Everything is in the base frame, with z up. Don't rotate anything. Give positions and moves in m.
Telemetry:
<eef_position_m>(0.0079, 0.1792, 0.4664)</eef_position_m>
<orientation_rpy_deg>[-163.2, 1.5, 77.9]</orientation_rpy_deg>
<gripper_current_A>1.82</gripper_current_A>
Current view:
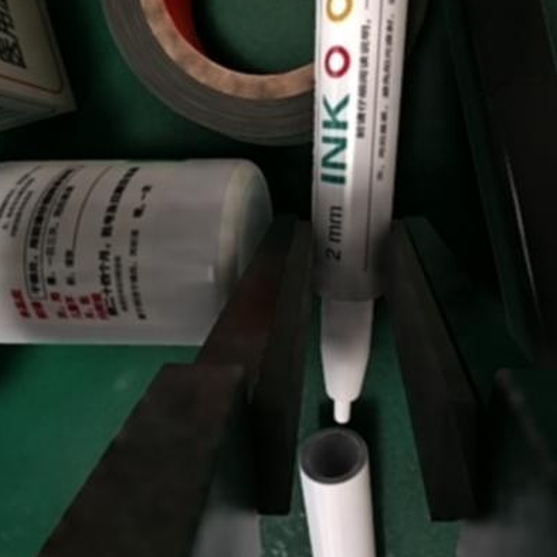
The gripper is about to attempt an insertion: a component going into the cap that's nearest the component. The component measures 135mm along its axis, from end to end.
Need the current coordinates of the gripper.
(0.0079, 0.1792, 0.4664)

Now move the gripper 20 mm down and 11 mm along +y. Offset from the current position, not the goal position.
(0.0000, 0.0110, -0.0200)
